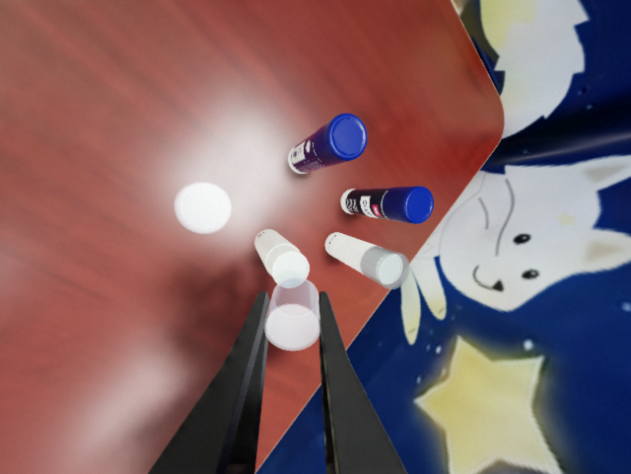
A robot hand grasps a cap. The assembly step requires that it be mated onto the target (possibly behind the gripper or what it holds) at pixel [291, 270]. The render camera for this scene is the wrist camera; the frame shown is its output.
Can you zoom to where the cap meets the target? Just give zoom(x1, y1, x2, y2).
zoom(230, 230, 370, 370)
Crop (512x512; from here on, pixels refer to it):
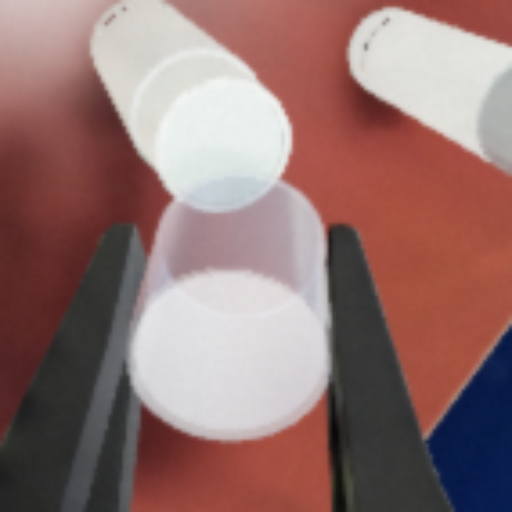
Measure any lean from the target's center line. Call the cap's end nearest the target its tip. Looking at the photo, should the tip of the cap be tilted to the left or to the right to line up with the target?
To the left.
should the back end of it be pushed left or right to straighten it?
right
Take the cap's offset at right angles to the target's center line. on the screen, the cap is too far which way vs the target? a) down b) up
a
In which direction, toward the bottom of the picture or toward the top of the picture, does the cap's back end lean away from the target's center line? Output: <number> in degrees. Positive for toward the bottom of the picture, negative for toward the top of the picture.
7
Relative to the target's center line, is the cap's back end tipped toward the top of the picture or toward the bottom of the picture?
down
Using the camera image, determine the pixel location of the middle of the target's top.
(225,146)
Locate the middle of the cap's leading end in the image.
(241,247)
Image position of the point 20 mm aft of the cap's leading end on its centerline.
(232,334)
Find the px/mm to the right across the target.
6.1
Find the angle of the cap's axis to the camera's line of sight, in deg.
32°
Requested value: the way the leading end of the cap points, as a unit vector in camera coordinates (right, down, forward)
[-0.02, -0.30, 0.95]
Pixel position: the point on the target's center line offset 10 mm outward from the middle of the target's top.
(241,166)
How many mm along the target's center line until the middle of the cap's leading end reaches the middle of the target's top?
13.8 mm
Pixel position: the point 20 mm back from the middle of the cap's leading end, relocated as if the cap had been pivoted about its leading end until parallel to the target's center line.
(282,311)
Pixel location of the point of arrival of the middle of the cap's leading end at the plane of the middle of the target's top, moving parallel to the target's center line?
(219,213)
